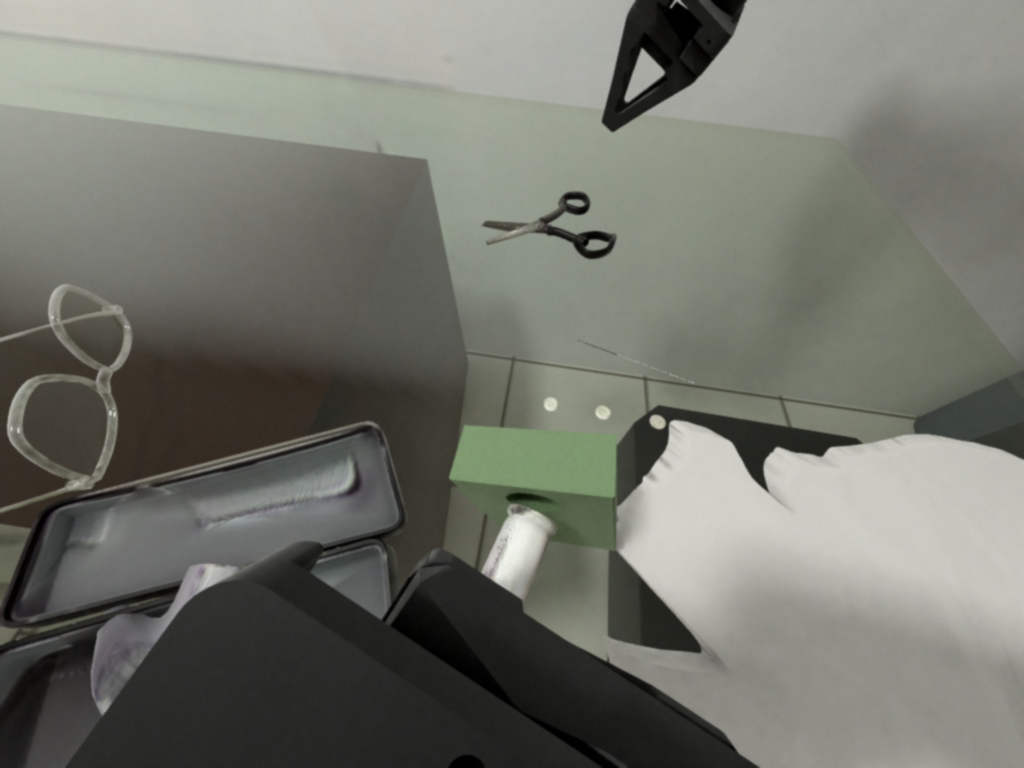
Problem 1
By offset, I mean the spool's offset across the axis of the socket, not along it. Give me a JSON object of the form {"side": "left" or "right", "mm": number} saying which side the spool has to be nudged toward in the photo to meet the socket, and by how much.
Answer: {"side": "left", "mm": 1}
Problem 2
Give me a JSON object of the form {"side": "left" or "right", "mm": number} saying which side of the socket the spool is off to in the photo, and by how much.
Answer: {"side": "right", "mm": 1}
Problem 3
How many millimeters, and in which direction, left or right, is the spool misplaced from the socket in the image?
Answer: 1 mm, right
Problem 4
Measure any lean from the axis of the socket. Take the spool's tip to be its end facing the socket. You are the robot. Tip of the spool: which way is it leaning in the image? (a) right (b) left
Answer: a
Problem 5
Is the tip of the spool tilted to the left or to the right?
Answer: The tip is tilted to the right.
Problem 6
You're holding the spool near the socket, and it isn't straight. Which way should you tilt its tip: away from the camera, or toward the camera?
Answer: away
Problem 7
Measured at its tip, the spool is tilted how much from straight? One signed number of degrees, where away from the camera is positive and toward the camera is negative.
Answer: -3°
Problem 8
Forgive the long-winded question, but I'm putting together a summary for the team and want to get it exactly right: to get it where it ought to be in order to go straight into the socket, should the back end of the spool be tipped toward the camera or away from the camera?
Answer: Toward
